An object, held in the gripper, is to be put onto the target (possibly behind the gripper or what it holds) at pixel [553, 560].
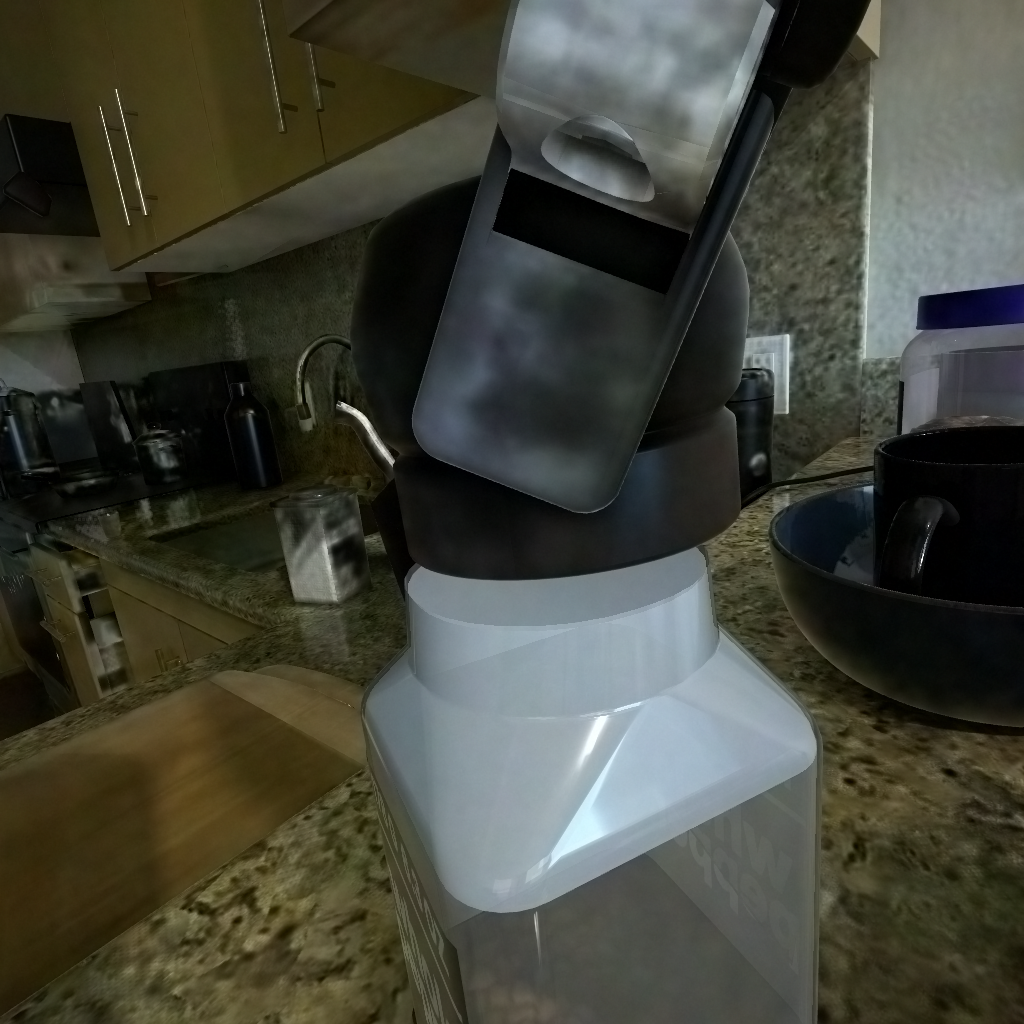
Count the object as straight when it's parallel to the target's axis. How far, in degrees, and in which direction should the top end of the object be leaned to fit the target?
3° to the right
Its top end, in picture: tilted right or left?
left
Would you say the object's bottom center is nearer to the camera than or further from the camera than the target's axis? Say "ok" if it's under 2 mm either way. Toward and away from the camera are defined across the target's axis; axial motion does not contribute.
further
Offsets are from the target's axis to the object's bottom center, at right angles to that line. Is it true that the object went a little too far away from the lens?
Yes
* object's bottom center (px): [570, 523]
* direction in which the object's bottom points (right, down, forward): [0.15, 0.96, 0.23]
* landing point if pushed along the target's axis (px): [572, 547]
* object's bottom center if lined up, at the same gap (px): [550, 535]
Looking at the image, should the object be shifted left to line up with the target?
Yes
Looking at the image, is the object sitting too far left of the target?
No
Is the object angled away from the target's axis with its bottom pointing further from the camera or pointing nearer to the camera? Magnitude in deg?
nearer, 1°
